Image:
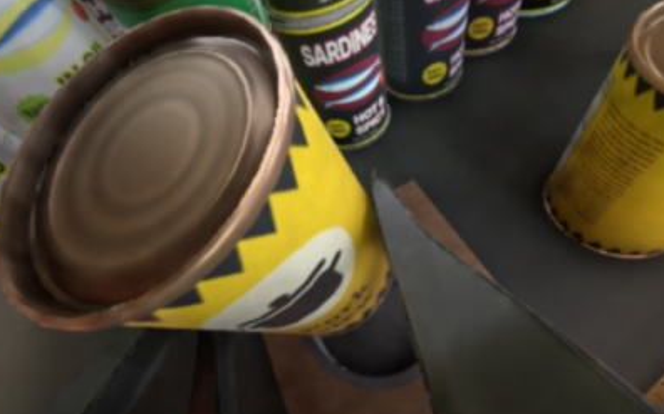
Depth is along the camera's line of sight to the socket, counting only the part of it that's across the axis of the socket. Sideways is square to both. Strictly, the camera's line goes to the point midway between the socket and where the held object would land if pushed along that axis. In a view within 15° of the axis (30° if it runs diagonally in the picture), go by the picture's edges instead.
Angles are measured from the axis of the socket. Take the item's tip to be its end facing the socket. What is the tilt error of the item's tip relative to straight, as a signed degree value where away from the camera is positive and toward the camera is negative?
+4°
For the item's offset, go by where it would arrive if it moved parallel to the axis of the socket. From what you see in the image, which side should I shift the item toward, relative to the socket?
The right
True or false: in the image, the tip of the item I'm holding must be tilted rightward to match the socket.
False
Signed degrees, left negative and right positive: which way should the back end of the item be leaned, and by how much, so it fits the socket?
+9°
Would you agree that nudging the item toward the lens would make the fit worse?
No
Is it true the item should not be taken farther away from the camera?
Yes
